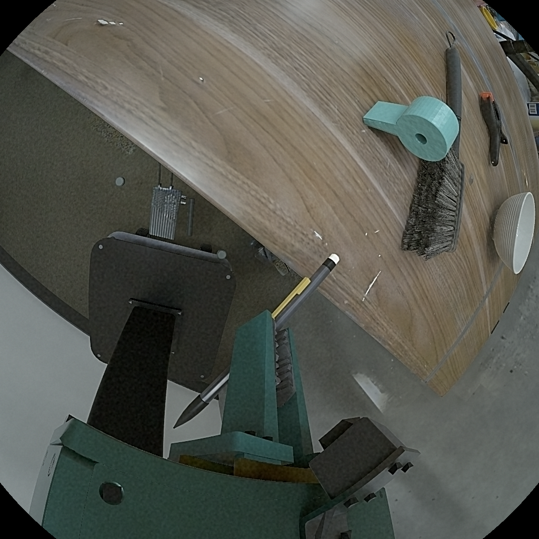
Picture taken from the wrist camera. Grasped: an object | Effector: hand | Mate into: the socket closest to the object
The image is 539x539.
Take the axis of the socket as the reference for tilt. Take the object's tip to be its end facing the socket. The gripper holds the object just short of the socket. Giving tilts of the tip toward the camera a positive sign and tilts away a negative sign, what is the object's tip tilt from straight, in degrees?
-16°
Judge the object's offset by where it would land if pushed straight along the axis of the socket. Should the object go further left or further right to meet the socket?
left
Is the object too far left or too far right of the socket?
right
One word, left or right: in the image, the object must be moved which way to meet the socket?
left
